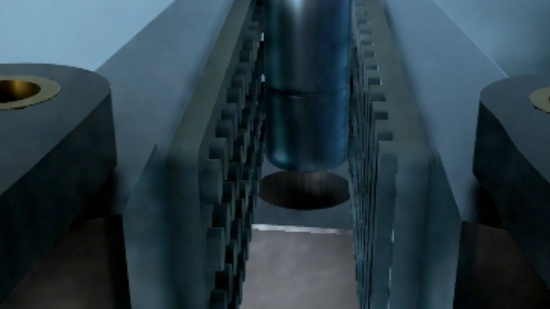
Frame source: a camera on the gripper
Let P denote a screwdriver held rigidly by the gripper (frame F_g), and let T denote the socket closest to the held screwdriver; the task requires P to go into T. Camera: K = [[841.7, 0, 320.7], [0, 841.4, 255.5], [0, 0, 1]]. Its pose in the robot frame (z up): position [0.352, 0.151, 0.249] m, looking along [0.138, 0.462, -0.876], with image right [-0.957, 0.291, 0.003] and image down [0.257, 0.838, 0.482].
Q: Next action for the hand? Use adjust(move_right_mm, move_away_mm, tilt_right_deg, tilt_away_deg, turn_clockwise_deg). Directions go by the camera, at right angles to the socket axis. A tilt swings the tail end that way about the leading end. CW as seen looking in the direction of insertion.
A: adjust(-0.1, 3.2, 1, 0, 0)
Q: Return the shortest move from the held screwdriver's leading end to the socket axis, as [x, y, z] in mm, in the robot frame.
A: [0.1, 0.0, -3.2]
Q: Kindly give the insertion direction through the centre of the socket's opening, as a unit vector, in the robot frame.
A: [0.32, 0.95, 0.00]
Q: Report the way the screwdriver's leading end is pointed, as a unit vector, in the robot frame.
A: [0.31, 0.95, 0.00]
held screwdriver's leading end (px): (306, 157)
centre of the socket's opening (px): (304, 188)
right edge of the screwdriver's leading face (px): (346, 157)
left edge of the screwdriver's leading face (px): (265, 156)
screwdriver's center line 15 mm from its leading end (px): (307, 45)
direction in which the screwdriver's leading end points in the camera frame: [-0.02, 0.87, 0.49]
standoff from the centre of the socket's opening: 6.0 mm
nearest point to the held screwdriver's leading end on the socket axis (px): (305, 148)
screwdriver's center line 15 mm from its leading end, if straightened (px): (308, 45)
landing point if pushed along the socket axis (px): (305, 198)
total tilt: 1°
